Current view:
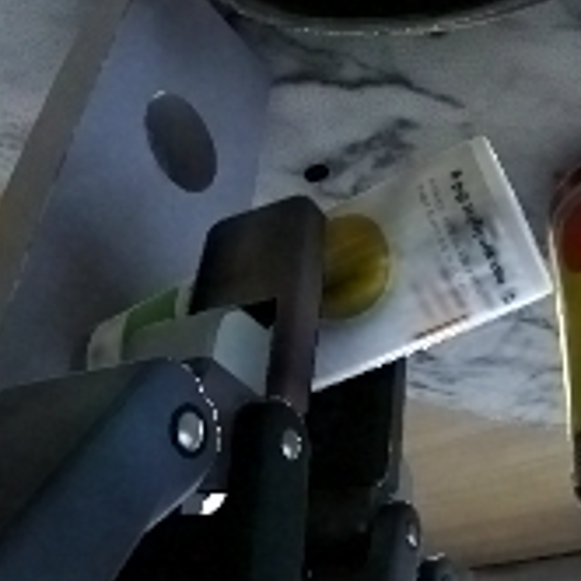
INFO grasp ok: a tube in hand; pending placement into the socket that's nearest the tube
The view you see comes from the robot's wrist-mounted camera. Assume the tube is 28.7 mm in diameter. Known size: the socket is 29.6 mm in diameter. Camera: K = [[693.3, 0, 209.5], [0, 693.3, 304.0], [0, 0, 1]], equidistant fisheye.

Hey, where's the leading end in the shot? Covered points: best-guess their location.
x=135, y=384
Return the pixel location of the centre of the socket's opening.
x=121, y=388
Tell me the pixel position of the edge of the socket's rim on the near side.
x=69, y=398
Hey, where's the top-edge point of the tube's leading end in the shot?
x=113, y=319
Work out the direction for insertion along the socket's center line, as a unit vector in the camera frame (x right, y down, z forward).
[-0.78, 0.22, 0.59]
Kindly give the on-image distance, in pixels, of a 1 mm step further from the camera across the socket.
3.3
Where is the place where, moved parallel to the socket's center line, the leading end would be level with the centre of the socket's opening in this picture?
x=115, y=388
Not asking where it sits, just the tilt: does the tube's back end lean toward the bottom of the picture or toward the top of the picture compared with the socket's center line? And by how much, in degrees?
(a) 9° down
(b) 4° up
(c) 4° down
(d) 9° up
d
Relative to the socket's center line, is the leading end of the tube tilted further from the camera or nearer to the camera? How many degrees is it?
7° nearer
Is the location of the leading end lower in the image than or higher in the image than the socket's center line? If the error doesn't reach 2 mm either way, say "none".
none
